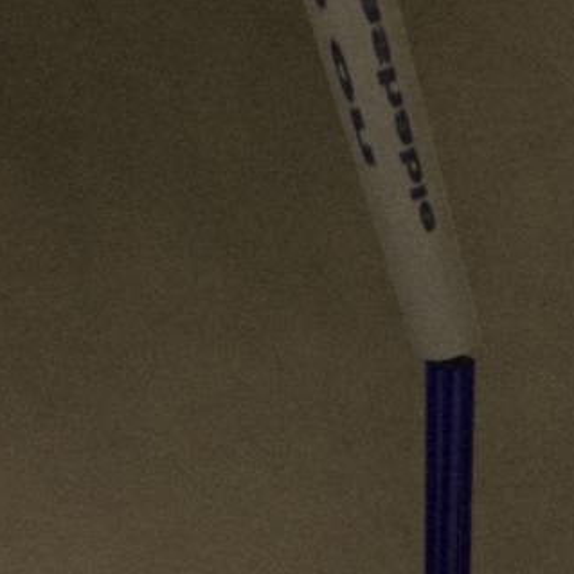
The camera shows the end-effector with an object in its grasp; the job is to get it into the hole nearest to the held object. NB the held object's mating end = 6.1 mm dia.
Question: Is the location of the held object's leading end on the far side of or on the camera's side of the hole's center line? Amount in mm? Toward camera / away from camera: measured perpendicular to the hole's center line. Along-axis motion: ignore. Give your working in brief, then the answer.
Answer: Leading end at x=450, y=361, hole at x=447, y=340
Gap along the axis ≈ 2.0 mm
Pushed straight in, it lands at x=446, y=348
Its miss has a component of 6.6 px towards the camera
Scale that way ≈ 4.28 px/mm
Offset = 6.6 / 4.28 = 1.5 mm
Answer: camera's side, 1.5 mm
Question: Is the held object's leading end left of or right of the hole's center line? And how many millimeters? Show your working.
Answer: Leading end at x=450, y=361, hole at x=447, y=340
Gap along the axis ≈ 2.0 mm
Pushed straight in, it lands at x=446, y=348
Its miss has a component of 2.9 px left
Scale that way ≈ 8.38 px/mm
Offset = 2.9 / 8.38 = 0.3 mm
Answer: left, 0.3 mm
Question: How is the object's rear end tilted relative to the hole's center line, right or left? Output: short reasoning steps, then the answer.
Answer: Leading end at x=450, y=361
30 mm back along its center line: x=447, y=566
If it were straight, that would be at x=498, y=531
The difference has a component of 57.0 px left
At about 7.13 px/mm, that's 57.0 / 7.13 = 8.0 mm
Its rear end leans asin(8.0 / 30) = 15° that way, so its leading end points right
Answer: left
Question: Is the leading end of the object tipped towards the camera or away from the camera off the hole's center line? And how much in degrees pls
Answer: away, 10 degrees
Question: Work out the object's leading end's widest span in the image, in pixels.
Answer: 50 px
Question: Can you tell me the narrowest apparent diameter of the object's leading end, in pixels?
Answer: 18 px
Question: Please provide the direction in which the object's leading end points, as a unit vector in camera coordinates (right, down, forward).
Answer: [0.01, -0.93, -0.38]
